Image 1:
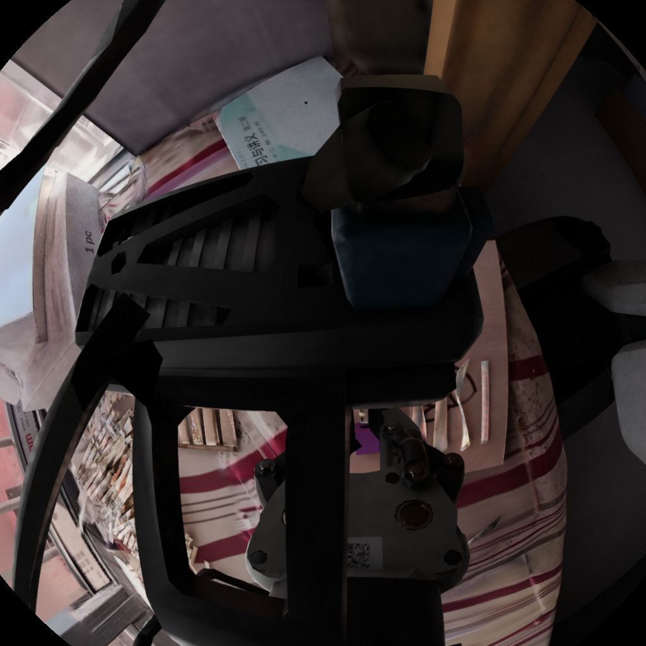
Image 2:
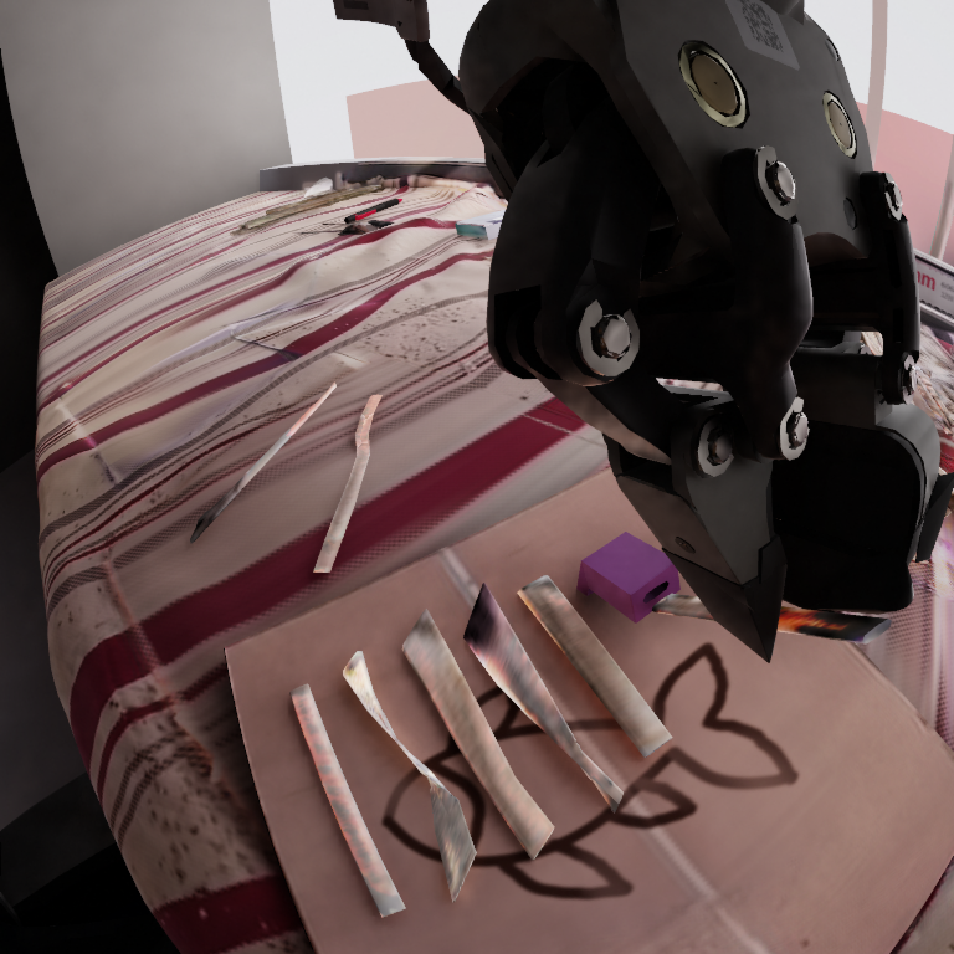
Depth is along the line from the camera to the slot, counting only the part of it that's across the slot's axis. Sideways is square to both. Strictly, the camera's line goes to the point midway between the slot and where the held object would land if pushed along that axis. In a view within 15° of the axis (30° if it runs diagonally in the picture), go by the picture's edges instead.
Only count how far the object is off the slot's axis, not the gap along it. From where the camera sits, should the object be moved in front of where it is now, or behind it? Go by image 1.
in front

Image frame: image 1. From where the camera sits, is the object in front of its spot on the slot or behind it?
behind

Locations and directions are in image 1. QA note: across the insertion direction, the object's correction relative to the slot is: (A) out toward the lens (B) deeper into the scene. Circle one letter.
A

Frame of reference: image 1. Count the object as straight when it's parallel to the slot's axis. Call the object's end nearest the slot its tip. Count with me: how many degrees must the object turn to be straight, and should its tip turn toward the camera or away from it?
23 degrees, toward the camera.

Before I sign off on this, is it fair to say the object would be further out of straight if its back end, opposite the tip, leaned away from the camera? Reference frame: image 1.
No

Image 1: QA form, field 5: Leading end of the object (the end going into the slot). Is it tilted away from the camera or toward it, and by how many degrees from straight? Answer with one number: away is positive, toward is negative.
23°
